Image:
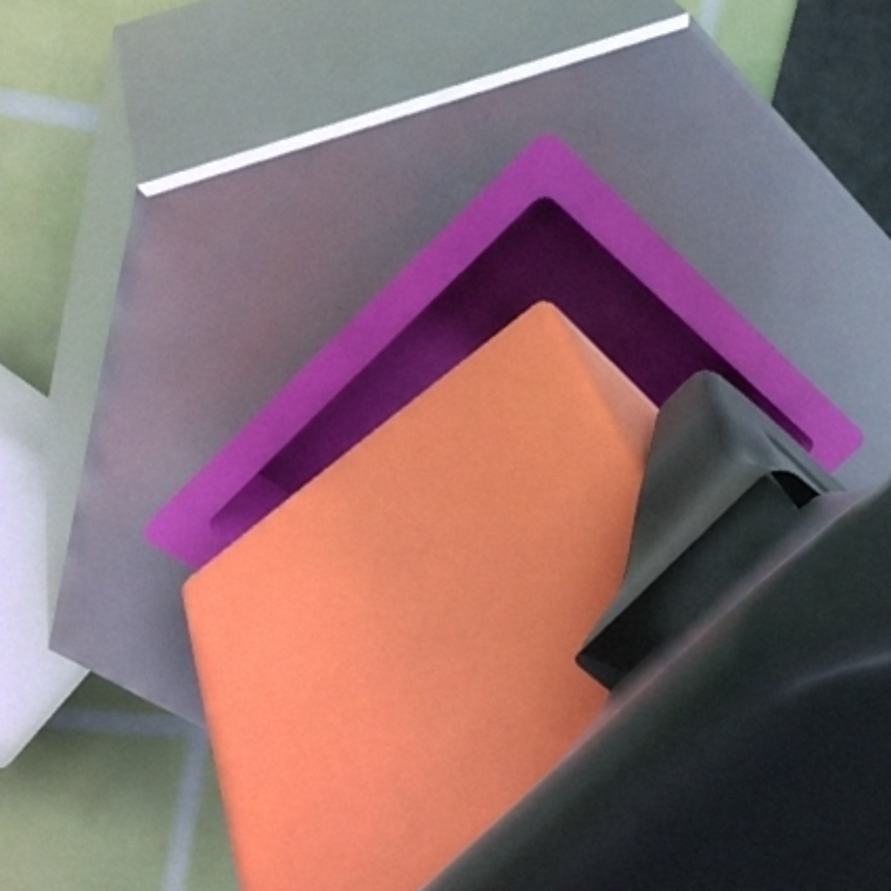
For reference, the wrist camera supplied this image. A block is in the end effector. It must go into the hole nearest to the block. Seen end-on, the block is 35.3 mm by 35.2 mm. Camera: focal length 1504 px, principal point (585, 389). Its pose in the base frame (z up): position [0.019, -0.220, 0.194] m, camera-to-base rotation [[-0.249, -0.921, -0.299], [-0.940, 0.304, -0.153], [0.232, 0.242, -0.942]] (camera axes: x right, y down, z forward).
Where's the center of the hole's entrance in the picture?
(529, 483)
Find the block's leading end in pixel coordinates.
(493, 546)
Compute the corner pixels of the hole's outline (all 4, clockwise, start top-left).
(202, 526), (543, 190), (818, 445), (517, 718)
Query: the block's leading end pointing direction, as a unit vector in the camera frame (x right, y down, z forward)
[-0.32, -0.61, 0.72]
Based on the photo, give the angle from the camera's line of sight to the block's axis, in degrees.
48
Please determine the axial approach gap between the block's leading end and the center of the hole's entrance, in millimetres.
5.5
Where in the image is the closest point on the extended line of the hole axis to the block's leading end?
(547, 521)
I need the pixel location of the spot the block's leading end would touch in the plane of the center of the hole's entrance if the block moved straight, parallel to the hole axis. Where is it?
(477, 506)
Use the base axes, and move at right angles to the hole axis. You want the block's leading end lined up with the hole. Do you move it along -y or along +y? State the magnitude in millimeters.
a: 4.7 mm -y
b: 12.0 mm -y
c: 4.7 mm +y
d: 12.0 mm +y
a
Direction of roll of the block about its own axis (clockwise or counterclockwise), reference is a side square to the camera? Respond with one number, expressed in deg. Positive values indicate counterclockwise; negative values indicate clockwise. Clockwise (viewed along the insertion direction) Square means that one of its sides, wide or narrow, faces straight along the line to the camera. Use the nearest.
22
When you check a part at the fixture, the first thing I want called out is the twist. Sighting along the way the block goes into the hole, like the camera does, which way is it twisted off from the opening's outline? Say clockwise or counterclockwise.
clockwise
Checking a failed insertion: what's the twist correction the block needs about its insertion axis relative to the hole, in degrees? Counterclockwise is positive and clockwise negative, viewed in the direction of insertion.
4°
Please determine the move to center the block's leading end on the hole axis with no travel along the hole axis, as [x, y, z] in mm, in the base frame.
[0.6, -4.7, 0.2]
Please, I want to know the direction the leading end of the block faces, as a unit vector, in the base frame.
[0.43, 0.01, -0.90]
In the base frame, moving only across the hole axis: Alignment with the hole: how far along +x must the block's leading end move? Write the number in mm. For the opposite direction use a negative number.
0.6
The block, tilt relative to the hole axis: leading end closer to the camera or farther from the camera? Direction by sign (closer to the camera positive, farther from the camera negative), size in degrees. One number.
8
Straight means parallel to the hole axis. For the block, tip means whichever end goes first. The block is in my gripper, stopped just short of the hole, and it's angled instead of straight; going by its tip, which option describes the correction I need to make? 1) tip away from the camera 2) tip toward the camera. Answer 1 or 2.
1
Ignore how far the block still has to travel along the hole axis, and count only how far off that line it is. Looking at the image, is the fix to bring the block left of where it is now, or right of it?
The fix is to bring it right.
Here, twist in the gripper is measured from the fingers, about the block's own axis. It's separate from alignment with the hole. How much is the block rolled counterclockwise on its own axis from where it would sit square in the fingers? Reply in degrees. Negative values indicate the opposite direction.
-10
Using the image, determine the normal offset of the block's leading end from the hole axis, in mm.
4.7
